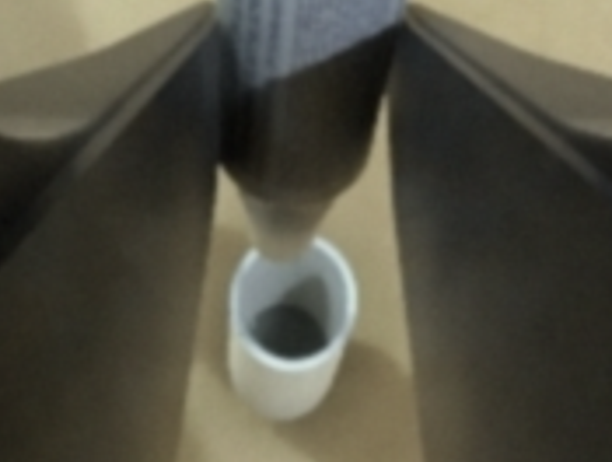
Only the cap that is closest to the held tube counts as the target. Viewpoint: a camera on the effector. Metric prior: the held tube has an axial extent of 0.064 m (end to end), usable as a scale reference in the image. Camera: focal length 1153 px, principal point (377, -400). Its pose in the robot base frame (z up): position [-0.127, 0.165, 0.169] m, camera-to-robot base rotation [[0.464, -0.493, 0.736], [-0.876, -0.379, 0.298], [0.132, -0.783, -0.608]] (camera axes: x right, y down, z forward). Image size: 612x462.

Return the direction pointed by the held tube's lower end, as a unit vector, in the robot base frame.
[-0.15, -0.09, -0.98]

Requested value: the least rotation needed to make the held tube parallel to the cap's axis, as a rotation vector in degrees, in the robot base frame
[5, -9, 0]

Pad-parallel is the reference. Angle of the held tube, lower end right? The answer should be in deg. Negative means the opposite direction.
-3.4

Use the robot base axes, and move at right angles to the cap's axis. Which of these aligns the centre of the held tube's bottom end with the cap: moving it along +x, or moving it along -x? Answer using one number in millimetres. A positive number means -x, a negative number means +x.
-3

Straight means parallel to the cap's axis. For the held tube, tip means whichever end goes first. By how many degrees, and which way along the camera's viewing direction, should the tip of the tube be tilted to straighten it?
10.2° away from the camera

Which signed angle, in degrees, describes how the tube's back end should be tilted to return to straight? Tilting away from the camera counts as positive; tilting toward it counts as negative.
-10.2°

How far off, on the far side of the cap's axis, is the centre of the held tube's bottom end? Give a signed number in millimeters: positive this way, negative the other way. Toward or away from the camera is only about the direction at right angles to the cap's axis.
-2

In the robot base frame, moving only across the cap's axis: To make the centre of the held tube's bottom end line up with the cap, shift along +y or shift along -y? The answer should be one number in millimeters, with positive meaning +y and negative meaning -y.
-2
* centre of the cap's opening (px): (293, 298)
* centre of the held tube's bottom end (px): (281, 235)
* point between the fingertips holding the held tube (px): (300, 39)
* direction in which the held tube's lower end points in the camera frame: [-0.12, 0.88, 0.46]
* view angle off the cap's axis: 21.3°
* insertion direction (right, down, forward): [-0.13, 0.78, 0.61]
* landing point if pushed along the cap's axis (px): (267, 314)
